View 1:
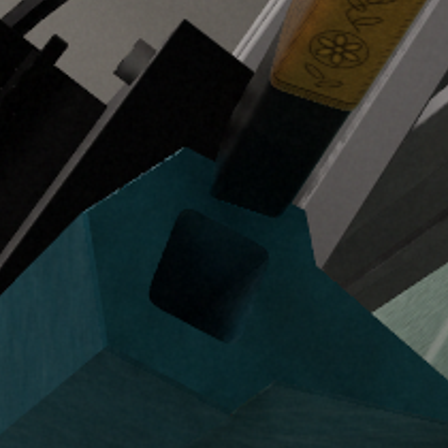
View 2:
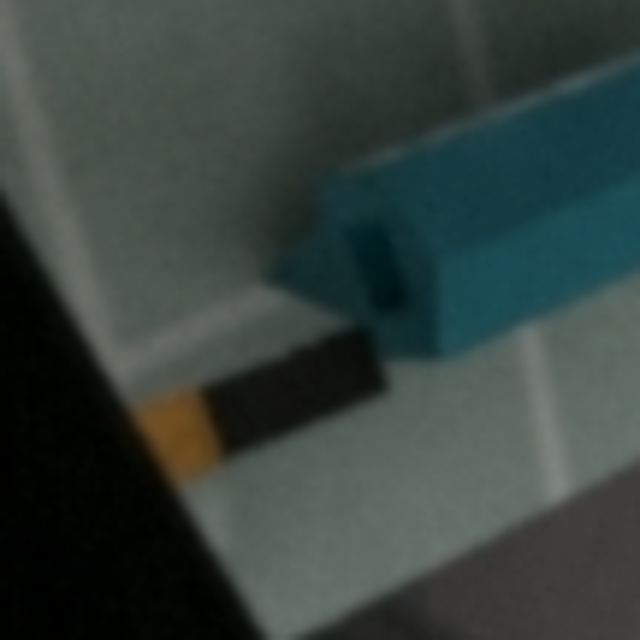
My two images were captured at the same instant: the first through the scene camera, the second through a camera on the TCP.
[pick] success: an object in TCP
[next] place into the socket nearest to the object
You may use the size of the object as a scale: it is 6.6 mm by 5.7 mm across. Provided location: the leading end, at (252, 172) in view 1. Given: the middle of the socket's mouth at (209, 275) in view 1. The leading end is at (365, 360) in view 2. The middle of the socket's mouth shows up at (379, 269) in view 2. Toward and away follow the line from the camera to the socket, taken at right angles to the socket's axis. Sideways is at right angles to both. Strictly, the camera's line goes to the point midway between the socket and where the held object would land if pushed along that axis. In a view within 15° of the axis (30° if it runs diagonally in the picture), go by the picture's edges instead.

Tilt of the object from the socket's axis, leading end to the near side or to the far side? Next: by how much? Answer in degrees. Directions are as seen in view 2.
far side, 11 degrees
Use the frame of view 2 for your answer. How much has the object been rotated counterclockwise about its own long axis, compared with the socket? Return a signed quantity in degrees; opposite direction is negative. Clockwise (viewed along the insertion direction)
6
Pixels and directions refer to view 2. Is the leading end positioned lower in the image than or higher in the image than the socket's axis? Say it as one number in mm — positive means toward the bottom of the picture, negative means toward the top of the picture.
6
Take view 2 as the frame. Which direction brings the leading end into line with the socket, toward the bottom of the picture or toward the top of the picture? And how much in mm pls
up, 6 mm
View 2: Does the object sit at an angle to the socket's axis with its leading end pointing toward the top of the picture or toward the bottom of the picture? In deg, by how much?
down, 2 degrees
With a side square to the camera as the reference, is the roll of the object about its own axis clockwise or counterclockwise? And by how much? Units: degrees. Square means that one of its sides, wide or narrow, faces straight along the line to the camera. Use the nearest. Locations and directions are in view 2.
Can't tell exactly from this view: somewhere between 23 degrees clockwise and 11 degrees counterclockwise. I'd look again from closer, or from another side.
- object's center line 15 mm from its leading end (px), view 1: (310, 77)
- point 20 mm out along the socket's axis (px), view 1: (342, 167)
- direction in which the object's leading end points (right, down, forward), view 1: [-0.07, 0.42, 0.90]
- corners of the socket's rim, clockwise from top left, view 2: (342, 225), (383, 219), (417, 314), (374, 317)
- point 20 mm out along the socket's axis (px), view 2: (170, 358)
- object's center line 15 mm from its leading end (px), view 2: (221, 418)
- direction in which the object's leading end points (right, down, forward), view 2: [0.76, -0.28, 0.59]
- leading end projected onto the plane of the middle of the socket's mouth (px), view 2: (409, 340)
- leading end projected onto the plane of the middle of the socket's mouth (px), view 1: (226, 195)
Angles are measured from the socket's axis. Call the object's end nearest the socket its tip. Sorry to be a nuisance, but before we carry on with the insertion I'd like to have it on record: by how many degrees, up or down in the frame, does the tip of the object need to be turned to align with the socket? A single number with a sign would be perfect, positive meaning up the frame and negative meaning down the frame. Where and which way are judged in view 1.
+8°
